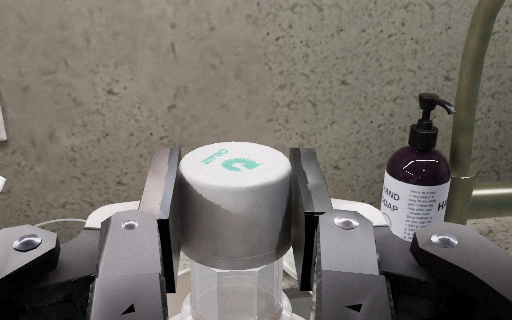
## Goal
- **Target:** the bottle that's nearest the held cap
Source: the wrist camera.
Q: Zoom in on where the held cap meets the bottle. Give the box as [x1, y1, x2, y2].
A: [150, 130, 330, 310]
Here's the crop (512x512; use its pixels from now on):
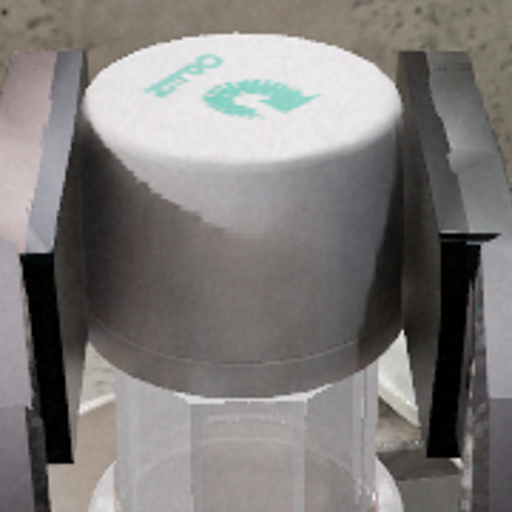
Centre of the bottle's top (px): [246, 325]
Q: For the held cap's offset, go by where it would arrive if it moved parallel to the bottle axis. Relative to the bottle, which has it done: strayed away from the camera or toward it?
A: away
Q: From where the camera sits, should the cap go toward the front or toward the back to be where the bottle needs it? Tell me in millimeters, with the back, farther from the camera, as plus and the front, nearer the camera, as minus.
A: -2.5 mm
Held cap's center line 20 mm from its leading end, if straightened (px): [242, 120]
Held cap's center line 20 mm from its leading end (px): [242, 121]
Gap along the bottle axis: 1.1 mm
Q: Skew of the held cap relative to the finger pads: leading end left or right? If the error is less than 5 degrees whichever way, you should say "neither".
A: neither
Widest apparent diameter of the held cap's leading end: 329 px
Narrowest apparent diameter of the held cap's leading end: 181 px
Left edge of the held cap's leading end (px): [77, 304]
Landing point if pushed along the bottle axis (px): [243, 311]
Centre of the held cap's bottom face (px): [242, 302]
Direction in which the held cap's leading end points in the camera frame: [-0.01, 0.91, 0.42]
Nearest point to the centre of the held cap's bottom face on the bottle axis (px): [246, 316]
